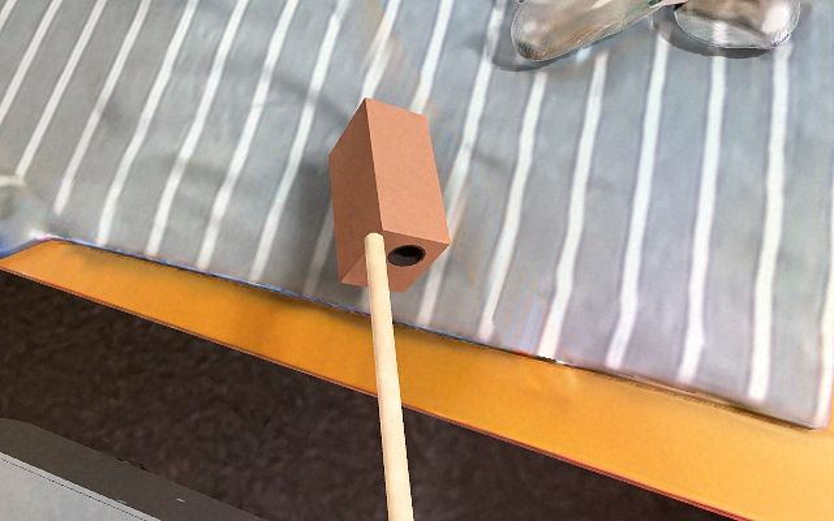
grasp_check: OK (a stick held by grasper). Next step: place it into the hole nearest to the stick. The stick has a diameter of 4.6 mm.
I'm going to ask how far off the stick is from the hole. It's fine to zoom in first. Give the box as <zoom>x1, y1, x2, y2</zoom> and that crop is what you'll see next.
<zoom>250, 140, 450, 340</zoom>
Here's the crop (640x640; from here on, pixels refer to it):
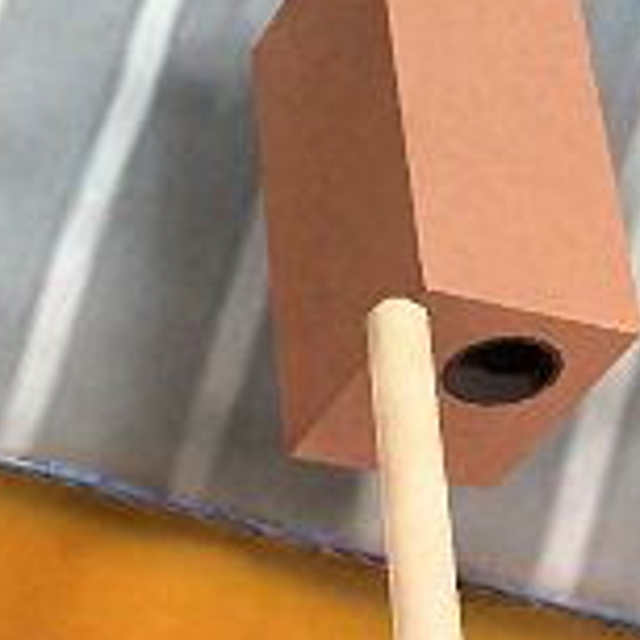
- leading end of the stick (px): [395, 307]
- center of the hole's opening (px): [502, 371]
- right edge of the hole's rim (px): [555, 364]
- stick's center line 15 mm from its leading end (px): [412, 474]
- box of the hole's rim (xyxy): [449, 341, 554, 401]
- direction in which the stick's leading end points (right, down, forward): [-0.11, -0.83, 0.55]
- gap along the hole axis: 3.0 mm
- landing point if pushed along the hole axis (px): [392, 276]
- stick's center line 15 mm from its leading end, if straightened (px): [416, 475]
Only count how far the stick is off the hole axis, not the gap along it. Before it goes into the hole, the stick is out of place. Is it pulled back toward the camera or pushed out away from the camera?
Pulled back
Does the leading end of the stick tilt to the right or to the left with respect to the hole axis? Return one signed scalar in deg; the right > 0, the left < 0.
1
